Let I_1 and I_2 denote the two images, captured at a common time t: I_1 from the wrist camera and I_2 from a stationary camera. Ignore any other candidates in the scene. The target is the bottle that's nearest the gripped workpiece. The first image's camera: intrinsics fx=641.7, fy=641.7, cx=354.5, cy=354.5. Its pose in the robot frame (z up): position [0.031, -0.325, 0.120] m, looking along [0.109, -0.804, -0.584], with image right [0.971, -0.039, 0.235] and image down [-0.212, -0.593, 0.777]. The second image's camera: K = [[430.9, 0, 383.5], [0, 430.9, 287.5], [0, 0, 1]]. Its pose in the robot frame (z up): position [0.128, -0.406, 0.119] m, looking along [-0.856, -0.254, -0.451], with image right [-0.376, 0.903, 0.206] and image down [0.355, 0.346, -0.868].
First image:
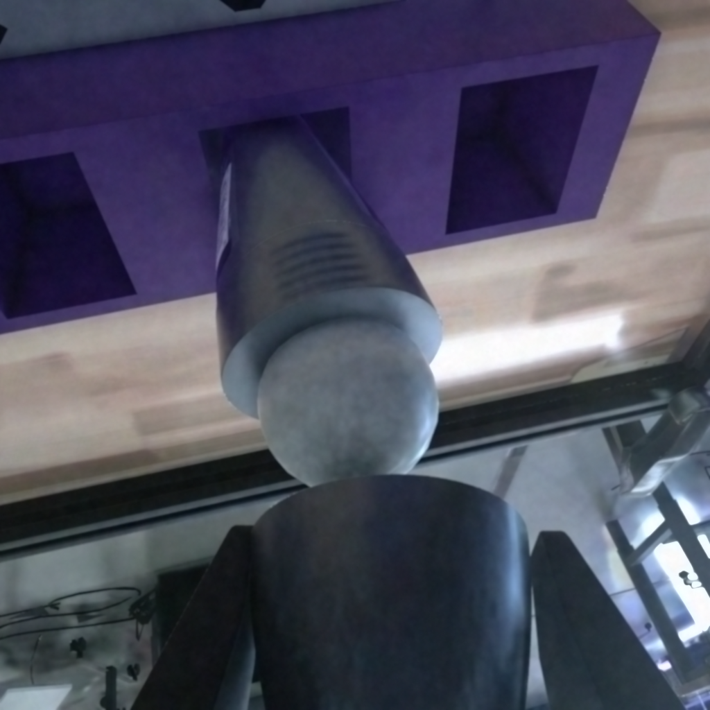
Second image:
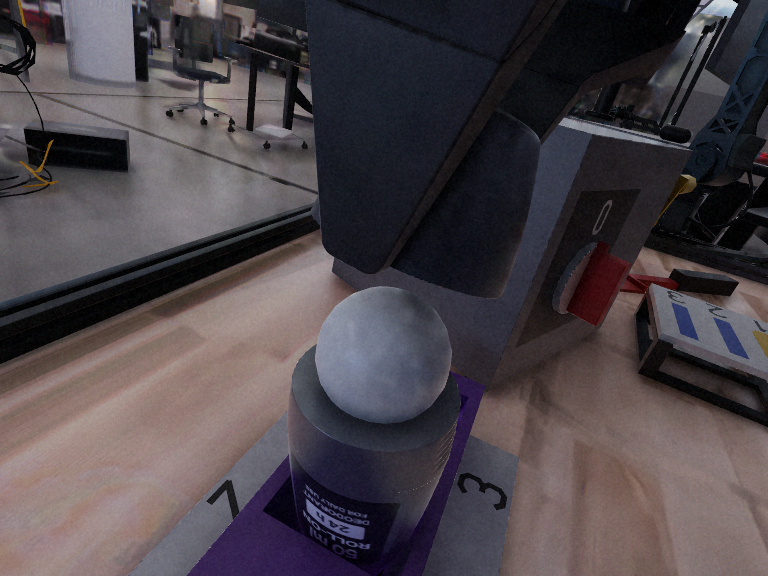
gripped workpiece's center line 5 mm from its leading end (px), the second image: (416, 229)
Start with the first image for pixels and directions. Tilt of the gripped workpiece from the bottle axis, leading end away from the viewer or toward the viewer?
away
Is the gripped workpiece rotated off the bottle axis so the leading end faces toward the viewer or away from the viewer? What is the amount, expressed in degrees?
away, 7.9°
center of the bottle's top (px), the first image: (370, 482)
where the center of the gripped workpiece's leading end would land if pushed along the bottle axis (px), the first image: (369, 484)
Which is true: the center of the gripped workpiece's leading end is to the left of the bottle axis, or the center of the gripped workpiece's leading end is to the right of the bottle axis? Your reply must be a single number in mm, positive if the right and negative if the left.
0
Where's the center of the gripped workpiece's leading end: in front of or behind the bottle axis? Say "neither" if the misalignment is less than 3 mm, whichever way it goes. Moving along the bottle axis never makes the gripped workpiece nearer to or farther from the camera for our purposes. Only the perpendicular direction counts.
neither
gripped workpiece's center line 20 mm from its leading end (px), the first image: (392, 679)
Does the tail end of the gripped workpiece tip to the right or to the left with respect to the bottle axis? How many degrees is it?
left, 12.5°
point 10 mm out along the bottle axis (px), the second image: (407, 257)
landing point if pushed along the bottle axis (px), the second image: (395, 295)
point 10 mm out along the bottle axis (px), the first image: (386, 536)
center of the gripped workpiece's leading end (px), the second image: (407, 250)
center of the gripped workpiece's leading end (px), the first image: (387, 547)
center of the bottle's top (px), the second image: (397, 296)
